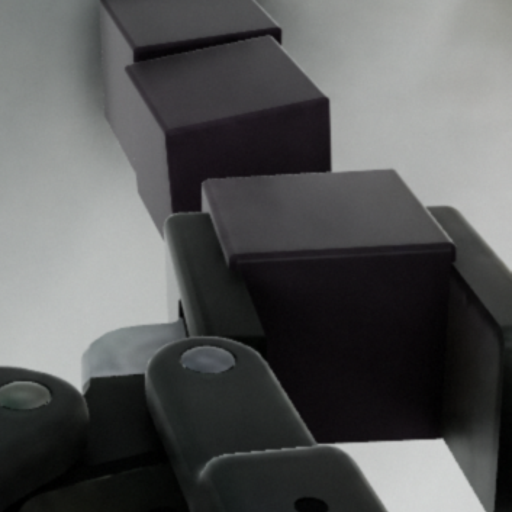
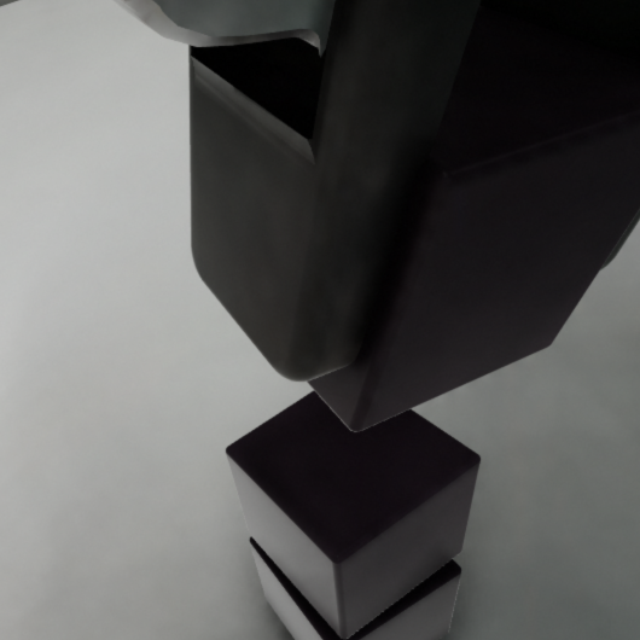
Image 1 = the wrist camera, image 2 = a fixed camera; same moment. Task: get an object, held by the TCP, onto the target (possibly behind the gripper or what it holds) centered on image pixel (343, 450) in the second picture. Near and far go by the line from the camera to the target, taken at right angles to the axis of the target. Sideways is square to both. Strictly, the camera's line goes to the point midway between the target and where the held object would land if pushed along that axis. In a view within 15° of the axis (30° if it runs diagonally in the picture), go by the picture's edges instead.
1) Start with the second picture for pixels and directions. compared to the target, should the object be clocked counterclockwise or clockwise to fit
counterclockwise
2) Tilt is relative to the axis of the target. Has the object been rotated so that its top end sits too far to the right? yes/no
yes
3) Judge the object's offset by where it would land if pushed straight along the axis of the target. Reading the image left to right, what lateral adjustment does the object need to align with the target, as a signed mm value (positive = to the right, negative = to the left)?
-4.1 mm
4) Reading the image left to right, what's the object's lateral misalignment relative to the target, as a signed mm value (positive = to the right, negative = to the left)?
+4.1 mm
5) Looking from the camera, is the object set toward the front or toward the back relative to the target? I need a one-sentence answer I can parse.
It is set toward the front.
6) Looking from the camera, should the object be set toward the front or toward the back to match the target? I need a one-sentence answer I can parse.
It should be set toward the back.
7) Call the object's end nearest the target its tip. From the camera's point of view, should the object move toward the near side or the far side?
Toward the far side.
